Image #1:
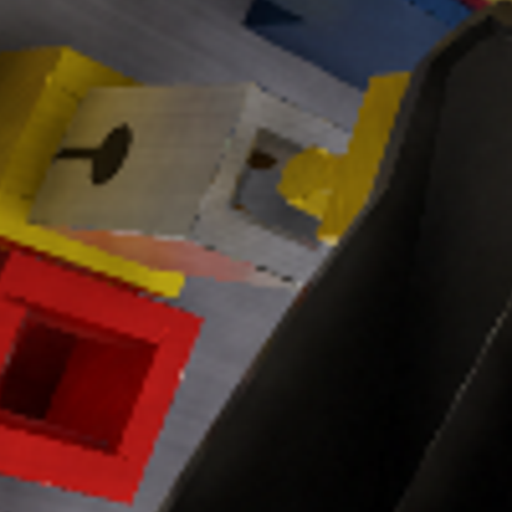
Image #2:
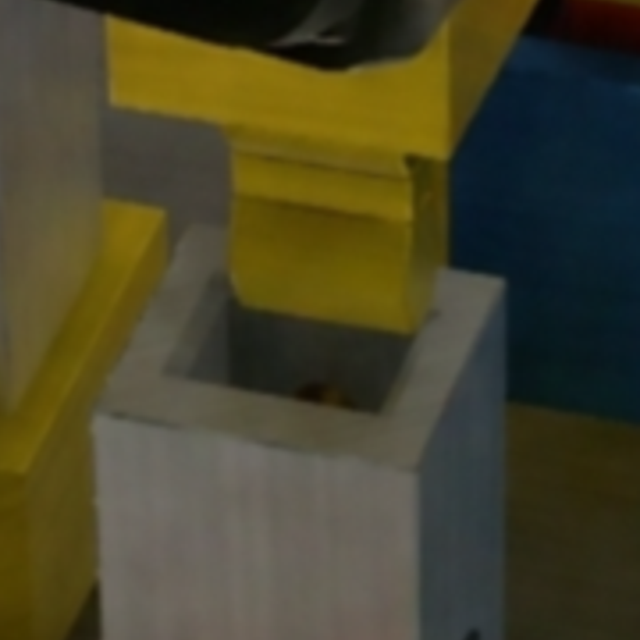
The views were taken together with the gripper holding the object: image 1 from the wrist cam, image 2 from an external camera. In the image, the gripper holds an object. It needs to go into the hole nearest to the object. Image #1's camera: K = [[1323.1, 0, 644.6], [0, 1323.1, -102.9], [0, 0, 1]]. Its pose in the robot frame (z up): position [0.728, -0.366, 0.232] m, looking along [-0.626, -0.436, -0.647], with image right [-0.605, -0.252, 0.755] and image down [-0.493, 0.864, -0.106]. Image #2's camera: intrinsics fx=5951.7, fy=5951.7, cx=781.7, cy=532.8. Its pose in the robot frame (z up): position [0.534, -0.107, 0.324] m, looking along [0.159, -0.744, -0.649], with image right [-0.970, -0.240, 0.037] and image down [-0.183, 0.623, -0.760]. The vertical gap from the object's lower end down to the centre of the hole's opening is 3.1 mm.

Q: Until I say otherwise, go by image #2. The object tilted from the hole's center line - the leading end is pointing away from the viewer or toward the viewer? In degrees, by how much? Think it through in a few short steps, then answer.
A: Leading end at (336, 305)
10 mm back along its center line: (332, 177)
If it were straight, that would be at (334, 182)
The difference has a component of 5.5 px away from the viewer
At about 9.47 px/mm, that's 5.5 / 9.47 = 0.6 mm
Its rear end leans asin(0.6 / 10) = 3° that way, so its leading end points toward the viewer
So: toward, 3°
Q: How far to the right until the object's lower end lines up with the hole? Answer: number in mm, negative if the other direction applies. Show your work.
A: Leading end at (336, 305), hole at (301, 342)
Gap along the axis ≈ 3.1 mm
Pushed straight in, it lands at (337, 342)
Its miss has a component of 36.1 px to the right
Scale that way ≈ 15.38 px/mm
Offset = 36.1 / 15.38 = 2.3 mm
So: -2.3
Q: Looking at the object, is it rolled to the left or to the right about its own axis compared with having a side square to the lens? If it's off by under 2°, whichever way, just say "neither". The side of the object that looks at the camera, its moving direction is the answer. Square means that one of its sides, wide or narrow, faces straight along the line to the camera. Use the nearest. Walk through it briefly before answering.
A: Across its leading end, its midline runs from (248, 290) to (425, 320)
Square to the camera, that would run from (243, 307) to (429, 302)
So it's rolled about 19° to the left
So: left
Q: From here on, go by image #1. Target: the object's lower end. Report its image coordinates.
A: (317, 192)
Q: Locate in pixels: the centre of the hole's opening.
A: (288, 189)
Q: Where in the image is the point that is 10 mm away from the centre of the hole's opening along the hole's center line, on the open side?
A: (334, 192)
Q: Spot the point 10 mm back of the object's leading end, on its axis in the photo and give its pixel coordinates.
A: (364, 190)
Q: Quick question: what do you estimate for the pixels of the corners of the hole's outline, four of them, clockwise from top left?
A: (260, 131), (343, 171), (316, 247), (228, 209)
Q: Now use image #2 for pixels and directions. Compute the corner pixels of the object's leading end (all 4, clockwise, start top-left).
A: (262, 267), (437, 297), (412, 343), (235, 313)
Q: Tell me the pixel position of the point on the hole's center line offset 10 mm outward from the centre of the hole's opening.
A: (298, 220)
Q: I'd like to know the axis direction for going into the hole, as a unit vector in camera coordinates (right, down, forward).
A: [-0.04, 0.76, 0.65]
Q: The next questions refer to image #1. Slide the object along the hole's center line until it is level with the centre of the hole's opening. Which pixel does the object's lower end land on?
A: (303, 191)
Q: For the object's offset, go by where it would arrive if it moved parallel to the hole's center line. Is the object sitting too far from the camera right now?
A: Yes
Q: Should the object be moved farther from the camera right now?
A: No
